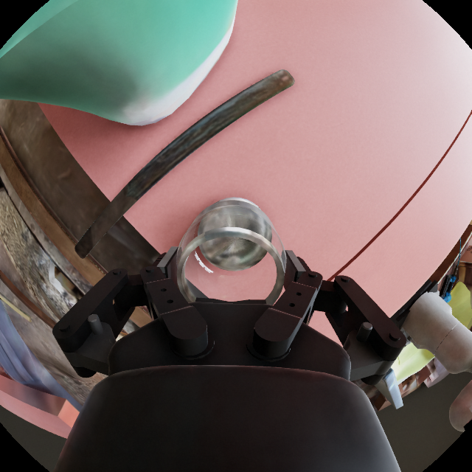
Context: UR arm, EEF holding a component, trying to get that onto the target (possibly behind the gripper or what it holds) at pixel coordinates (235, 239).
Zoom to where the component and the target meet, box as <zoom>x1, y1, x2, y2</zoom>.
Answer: <zoom>180, 170, 300, 290</zoom>
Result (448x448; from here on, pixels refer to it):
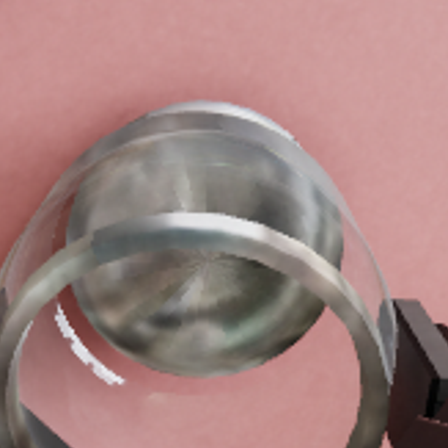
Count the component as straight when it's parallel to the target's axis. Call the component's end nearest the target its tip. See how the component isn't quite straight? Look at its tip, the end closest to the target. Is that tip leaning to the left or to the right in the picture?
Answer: Right
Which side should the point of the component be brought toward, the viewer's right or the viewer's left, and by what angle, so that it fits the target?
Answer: The viewer's left, 4°
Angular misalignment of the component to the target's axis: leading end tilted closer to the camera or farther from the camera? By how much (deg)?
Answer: closer, 1°
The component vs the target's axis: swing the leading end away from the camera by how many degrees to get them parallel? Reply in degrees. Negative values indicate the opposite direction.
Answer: 1
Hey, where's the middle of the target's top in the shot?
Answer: x=206, y=260
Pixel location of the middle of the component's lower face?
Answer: x=195, y=270
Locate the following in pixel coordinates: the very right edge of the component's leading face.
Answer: x=347, y=249
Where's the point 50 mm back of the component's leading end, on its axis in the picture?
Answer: x=189, y=380
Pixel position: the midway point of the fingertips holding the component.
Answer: x=192, y=335
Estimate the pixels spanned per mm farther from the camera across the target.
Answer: 3.9
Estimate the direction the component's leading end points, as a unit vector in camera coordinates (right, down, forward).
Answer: [0.01, -0.35, 0.94]
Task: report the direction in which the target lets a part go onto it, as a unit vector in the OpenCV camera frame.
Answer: [-0.07, -0.32, 0.94]
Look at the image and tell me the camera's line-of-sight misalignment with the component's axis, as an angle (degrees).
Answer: 23°
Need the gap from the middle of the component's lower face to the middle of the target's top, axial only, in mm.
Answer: 7 mm
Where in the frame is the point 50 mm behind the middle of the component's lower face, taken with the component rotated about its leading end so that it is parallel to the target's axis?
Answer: x=210, y=372
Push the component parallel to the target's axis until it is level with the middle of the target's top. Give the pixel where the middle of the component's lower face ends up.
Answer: x=194, y=260
